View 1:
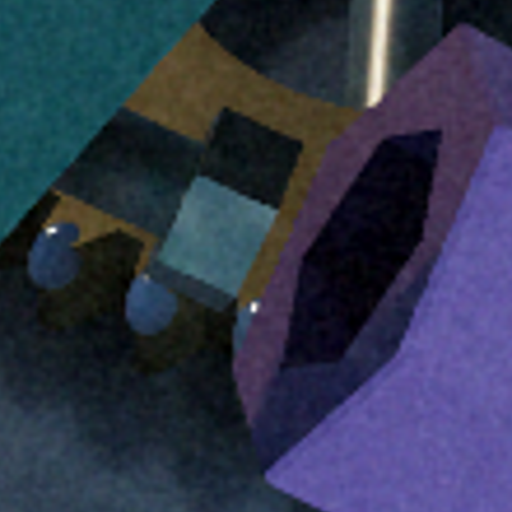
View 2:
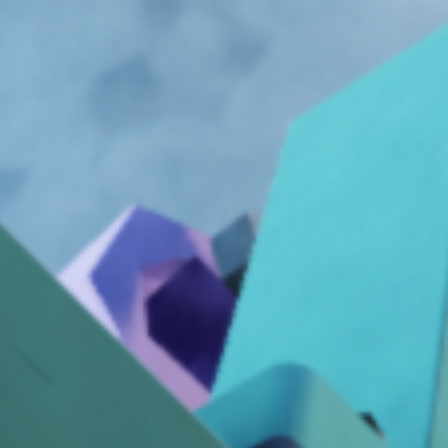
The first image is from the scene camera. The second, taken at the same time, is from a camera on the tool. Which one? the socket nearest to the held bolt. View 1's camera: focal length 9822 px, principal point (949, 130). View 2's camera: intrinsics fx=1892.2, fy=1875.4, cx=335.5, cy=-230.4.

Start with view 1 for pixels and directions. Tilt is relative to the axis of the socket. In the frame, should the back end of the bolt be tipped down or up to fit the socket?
up
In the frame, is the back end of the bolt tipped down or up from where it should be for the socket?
down
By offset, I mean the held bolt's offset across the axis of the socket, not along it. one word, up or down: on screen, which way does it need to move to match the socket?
up
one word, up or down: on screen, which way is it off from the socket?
down
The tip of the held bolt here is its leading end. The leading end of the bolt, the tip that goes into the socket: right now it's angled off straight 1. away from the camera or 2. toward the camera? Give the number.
2
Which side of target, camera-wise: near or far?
Far.
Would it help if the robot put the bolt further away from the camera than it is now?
No
